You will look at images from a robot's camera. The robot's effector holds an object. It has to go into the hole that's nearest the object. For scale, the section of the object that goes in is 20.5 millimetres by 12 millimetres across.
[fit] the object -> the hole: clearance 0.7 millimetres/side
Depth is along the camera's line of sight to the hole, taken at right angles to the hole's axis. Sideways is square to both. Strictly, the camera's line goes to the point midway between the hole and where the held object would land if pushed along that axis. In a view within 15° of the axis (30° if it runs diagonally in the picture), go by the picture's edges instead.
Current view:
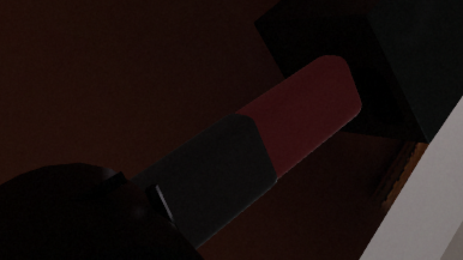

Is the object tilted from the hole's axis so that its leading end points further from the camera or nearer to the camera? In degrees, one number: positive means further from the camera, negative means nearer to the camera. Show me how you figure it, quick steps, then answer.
If it were straight, the object would be seen about 57° from end-on
It's seen about 55° from end-on
Its rear end leans 57 - 55 = 2° nearer to the camera, so its leading end points further from the camera
=> 2

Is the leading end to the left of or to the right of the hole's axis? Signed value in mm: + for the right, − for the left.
-10.6

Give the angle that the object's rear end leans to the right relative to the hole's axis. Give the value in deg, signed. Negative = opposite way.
-8
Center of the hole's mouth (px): [378, 96]
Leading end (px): [346, 79]
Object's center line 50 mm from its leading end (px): [212, 181]
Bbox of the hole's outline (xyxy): [351, 67, 404, 125]
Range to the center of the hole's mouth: 16.5 cm
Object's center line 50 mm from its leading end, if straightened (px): [229, 205]
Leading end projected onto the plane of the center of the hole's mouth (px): [351, 73]
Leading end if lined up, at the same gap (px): [372, 103]
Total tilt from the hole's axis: 8 degrees
